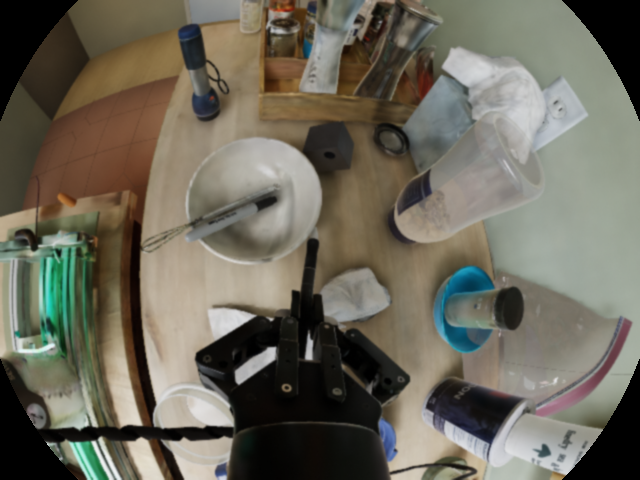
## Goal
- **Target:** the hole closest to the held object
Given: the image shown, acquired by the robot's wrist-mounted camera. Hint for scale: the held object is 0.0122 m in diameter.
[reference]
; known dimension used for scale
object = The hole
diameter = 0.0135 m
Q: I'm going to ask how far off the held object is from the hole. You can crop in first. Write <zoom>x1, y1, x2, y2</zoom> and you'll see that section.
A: <zoom>220, 110, 400, 290</zoom>
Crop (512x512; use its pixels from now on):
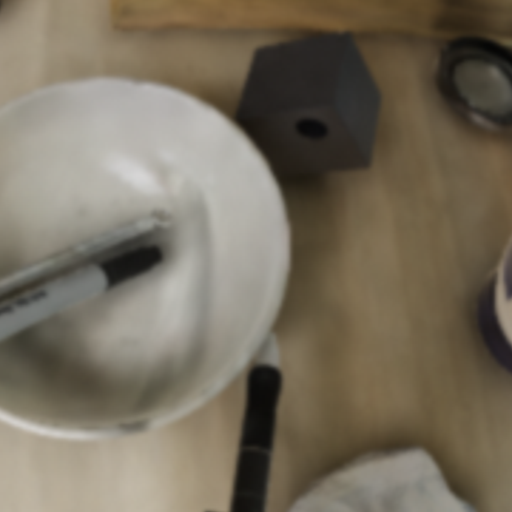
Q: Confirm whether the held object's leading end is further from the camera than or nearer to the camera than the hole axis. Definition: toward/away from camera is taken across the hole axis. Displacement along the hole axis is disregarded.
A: Nearer
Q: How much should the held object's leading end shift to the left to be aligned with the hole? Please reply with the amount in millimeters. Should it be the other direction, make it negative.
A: 1
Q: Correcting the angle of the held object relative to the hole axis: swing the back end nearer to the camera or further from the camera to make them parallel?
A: Further
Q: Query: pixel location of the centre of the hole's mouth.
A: (311, 128)
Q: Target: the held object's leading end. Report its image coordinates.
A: (271, 334)
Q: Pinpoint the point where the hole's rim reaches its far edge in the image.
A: (309, 137)
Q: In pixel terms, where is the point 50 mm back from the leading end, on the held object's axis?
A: (253, 468)
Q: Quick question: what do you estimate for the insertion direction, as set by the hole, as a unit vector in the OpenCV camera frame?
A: [0.19, -0.94, 0.28]
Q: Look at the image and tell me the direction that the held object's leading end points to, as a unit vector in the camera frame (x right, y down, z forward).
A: [0.11, -0.87, 0.47]
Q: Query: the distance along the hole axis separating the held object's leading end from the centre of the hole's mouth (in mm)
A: 93 mm
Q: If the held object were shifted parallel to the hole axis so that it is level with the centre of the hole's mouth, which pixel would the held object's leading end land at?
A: (316, 123)
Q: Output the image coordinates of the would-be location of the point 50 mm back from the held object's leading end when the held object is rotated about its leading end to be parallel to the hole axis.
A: (241, 474)
